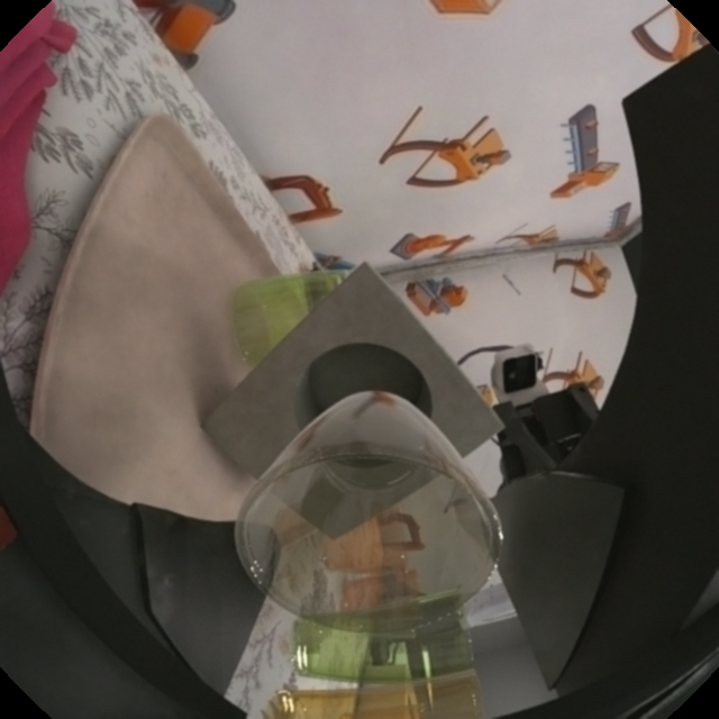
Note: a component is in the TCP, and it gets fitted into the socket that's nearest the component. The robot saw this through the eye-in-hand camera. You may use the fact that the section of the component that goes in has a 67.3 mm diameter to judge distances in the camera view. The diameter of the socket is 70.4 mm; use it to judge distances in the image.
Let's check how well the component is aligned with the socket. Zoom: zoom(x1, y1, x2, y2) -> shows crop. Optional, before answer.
zoom(140, 289, 570, 719)
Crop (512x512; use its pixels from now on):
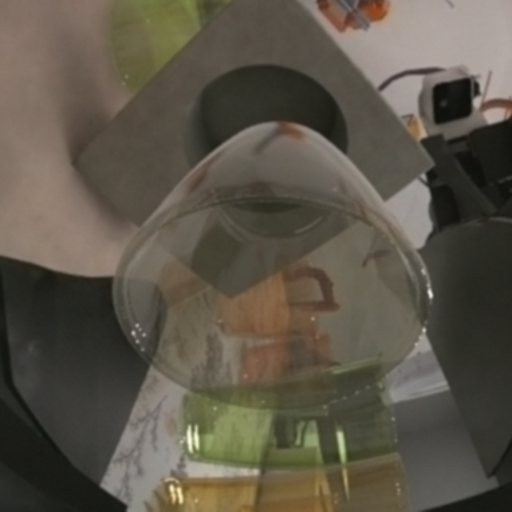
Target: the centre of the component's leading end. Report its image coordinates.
[278, 185]
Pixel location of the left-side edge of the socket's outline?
[182, 139]
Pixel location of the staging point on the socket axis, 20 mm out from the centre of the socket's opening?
[262, 168]
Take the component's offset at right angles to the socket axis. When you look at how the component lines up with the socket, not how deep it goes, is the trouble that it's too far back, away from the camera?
Yes
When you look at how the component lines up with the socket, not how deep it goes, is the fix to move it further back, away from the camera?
No
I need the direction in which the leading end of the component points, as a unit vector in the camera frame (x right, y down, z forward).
[0.06, -0.20, 0.98]
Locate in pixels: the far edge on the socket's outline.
[260, 213]
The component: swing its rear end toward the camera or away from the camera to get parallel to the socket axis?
Away
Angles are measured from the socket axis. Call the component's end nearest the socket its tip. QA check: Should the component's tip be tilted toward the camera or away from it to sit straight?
The tip should be tilted 6° toward the camera.
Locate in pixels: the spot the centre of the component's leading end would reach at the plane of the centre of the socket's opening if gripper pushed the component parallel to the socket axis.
[278, 169]
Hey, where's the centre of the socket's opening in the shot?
[264, 145]
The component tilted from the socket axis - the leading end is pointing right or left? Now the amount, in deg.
1° right
